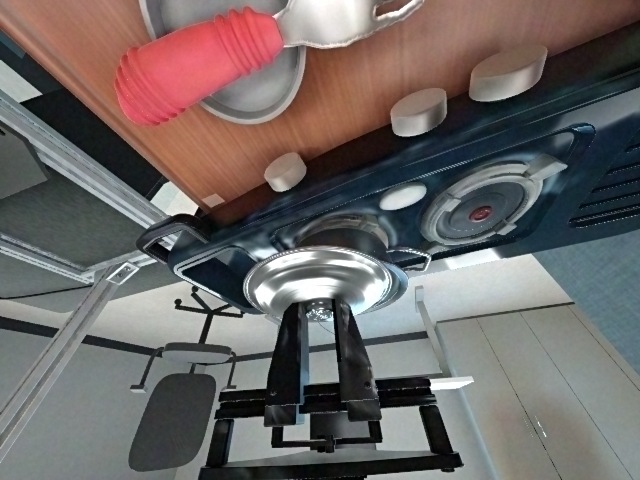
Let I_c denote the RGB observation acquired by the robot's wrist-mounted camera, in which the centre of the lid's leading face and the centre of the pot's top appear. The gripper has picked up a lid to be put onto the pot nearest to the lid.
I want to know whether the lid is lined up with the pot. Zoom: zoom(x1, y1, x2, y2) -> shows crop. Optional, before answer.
zoom(110, 60, 480, 430)
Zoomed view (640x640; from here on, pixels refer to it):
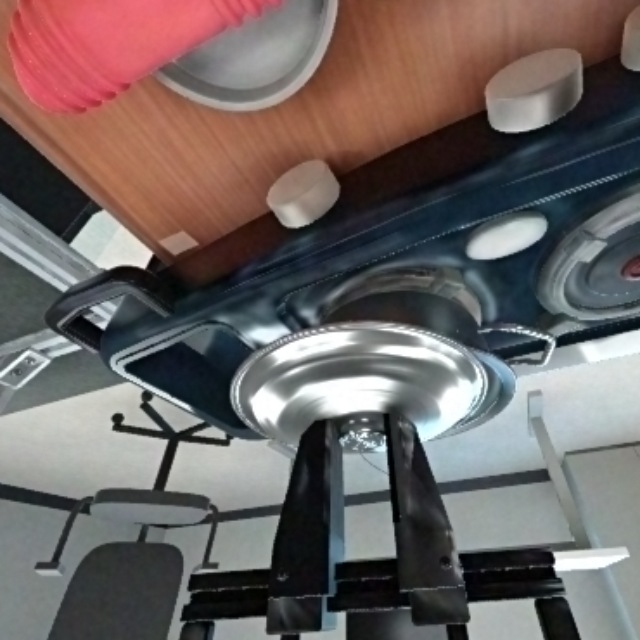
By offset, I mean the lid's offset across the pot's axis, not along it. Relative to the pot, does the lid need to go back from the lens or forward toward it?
Back from the lens, 22.6 mm.
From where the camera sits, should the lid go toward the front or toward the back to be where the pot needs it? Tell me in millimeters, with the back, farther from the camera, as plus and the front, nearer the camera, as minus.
+22.6 mm
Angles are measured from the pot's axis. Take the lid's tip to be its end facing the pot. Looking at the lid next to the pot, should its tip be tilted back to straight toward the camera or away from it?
Its tip should be tilted back toward the camera.
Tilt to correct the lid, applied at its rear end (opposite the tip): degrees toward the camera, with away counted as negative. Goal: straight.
-3°
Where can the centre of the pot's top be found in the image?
[401, 405]
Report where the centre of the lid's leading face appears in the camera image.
[360, 398]
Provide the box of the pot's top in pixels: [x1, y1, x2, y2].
[287, 340, 517, 444]
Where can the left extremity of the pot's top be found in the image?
[289, 413]
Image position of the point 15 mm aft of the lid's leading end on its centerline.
[362, 436]
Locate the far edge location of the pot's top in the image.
[400, 444]
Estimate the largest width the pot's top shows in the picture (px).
232 px
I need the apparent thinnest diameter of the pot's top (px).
101 px
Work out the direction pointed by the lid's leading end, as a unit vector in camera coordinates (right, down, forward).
[-0.05, -0.73, 0.68]
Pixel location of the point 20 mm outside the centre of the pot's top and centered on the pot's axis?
[406, 451]
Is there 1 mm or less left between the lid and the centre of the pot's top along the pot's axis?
No
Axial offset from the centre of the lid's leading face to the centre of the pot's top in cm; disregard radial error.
0.62 cm
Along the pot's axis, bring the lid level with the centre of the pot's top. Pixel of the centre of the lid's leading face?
[359, 383]
